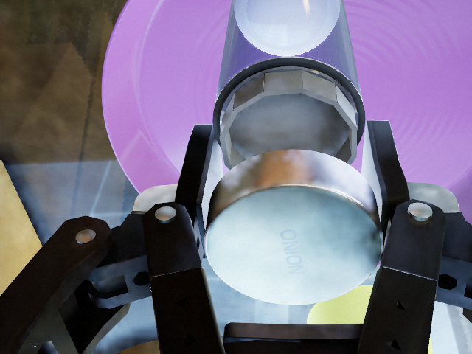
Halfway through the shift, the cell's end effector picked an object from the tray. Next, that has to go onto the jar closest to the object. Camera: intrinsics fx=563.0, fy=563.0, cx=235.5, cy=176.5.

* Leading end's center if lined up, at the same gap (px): [288, 188]
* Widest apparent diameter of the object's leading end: 168 px
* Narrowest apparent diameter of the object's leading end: 121 px
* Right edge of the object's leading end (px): [376, 214]
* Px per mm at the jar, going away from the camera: 2.9
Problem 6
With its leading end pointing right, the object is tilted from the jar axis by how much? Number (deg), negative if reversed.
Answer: 0
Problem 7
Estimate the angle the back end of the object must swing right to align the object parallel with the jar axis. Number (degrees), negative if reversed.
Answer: 0
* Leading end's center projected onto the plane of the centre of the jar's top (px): [291, 173]
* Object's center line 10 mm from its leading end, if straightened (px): [292, 244]
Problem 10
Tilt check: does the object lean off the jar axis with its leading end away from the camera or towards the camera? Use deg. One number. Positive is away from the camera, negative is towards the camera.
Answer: +1
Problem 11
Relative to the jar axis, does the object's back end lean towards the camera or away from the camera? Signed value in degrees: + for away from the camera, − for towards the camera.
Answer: -1
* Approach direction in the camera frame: [0.06, -0.66, 0.75]
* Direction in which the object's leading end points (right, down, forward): [0.06, -0.64, 0.77]
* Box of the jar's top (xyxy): [220, 88, 357, 197]
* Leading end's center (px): [291, 215]
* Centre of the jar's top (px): [288, 146]
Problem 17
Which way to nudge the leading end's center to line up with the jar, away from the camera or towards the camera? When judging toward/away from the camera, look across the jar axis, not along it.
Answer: Towards
